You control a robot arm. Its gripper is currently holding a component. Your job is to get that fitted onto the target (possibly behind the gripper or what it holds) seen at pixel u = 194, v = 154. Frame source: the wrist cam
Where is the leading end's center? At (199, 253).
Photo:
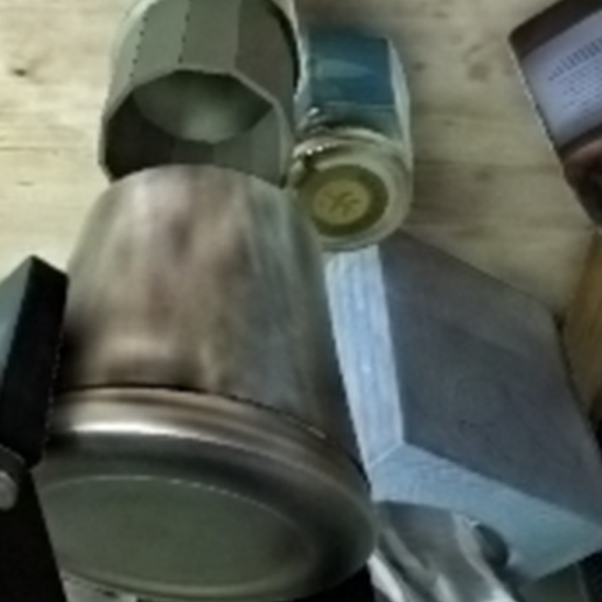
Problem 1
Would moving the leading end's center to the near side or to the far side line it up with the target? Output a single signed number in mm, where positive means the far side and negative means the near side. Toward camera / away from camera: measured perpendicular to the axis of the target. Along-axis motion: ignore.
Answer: -7.0
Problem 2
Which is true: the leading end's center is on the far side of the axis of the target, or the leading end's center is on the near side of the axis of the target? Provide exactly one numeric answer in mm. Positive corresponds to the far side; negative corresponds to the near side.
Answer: +7.0
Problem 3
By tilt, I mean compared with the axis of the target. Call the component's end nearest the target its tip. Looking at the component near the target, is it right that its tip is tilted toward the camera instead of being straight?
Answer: Yes
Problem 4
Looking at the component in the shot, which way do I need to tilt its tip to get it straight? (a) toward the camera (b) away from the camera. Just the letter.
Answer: b
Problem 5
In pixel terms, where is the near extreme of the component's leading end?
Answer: (209, 161)
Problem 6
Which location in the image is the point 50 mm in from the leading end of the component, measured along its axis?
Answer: (172, 478)
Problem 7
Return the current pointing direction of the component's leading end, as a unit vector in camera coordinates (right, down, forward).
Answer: [0.14, -0.79, 0.59]
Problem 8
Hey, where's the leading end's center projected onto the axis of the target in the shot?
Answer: (186, 224)
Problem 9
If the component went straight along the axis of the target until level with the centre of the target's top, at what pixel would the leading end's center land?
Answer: (206, 182)
